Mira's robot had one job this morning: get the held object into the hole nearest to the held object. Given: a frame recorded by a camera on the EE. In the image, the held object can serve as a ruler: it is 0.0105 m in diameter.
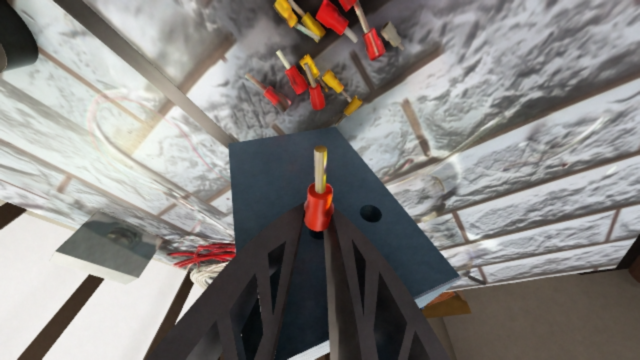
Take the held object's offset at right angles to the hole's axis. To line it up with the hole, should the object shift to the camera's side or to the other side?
the other side
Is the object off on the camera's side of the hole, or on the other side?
the camera's side
